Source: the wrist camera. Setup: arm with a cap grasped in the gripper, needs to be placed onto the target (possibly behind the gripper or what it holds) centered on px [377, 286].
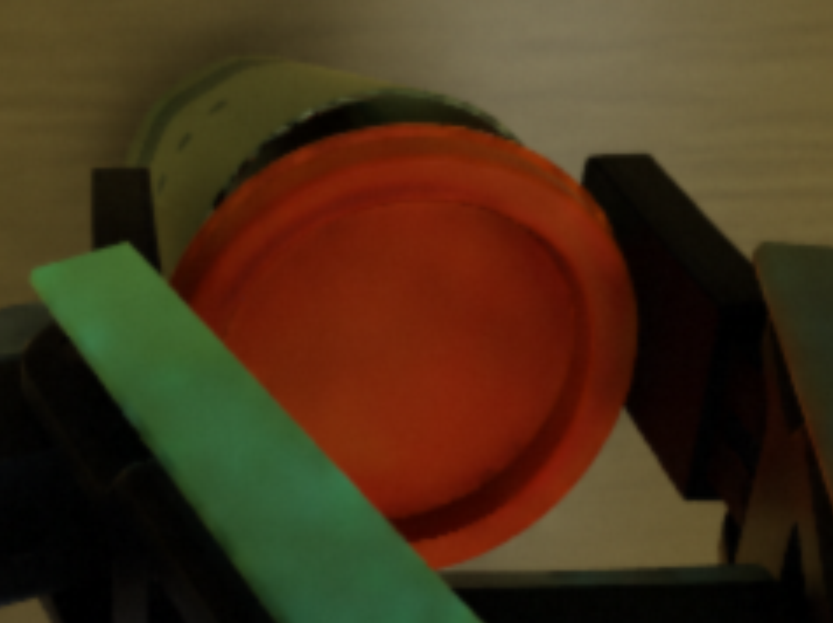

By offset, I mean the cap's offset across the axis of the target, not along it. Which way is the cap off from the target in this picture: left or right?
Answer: left
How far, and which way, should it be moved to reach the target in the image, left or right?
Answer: 1.4 mm right
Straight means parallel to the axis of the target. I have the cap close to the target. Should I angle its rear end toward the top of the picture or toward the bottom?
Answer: Top
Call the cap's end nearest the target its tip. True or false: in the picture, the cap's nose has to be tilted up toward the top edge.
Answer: False
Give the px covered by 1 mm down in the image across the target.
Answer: 8.4
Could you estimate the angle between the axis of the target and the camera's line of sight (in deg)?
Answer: 25
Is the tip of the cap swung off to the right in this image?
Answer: Yes.
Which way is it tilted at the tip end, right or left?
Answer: right
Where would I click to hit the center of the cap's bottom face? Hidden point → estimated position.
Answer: (388, 349)
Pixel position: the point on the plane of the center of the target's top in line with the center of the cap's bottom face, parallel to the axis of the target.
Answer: (363, 323)
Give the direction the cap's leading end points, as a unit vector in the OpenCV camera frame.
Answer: [-0.02, -0.37, 0.93]
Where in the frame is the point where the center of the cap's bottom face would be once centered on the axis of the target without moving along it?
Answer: (403, 310)
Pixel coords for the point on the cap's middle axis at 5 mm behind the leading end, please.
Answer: (399, 370)
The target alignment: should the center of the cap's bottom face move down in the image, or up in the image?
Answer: up
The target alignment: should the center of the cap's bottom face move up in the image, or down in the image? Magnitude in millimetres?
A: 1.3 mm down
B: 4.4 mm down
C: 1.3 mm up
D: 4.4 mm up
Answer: D
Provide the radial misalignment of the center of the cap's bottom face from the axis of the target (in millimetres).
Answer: 4.6
